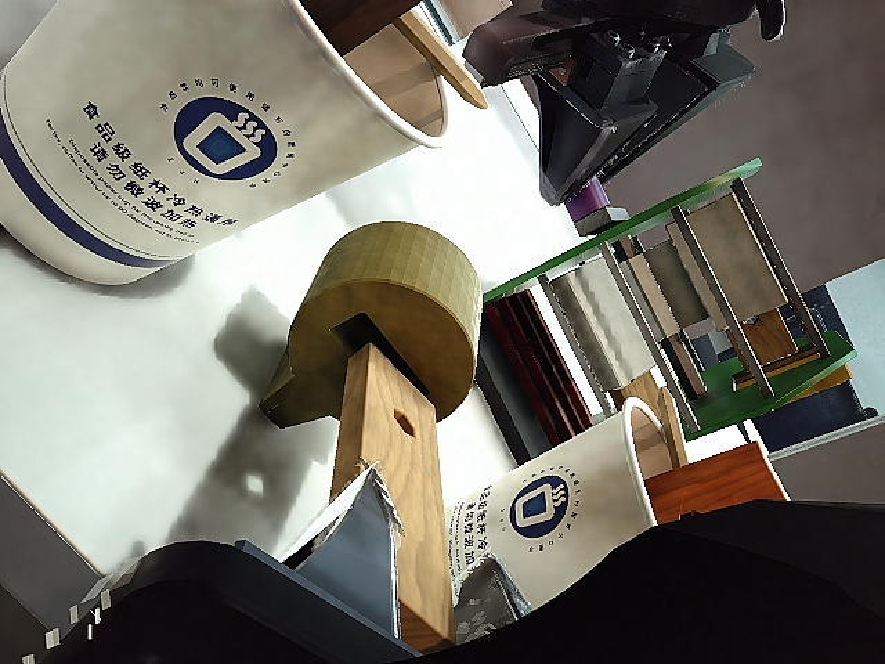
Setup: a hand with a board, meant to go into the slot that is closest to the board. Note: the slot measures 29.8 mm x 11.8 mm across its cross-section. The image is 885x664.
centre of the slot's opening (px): (380, 362)
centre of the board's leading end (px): (392, 383)
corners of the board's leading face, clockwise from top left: (347, 359), (370, 340), (435, 407), (413, 424)
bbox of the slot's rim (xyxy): [327, 310, 431, 410]
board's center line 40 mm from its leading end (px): (391, 472)
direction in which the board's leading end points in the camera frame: [-0.06, -0.41, 0.91]
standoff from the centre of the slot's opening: 1 mm
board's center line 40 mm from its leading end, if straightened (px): (363, 496)
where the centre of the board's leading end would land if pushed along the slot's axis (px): (393, 380)
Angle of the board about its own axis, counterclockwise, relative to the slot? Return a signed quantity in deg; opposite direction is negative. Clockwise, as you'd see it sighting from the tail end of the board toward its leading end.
6
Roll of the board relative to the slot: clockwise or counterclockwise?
counterclockwise
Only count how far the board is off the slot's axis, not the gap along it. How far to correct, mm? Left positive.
4 mm
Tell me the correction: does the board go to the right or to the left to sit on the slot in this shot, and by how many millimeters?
To the left, 4 millimeters
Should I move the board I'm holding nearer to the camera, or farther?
I should move it nearer.
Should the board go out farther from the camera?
No
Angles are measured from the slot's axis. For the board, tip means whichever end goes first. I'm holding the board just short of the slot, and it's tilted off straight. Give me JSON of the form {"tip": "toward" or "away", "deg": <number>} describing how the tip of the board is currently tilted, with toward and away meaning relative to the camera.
{"tip": "away", "deg": 12}
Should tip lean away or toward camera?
toward
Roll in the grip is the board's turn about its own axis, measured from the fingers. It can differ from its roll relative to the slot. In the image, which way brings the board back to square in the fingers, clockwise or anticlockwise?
anticlockwise
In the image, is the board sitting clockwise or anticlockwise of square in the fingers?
clockwise
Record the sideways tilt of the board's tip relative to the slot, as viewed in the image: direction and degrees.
Left, 6°
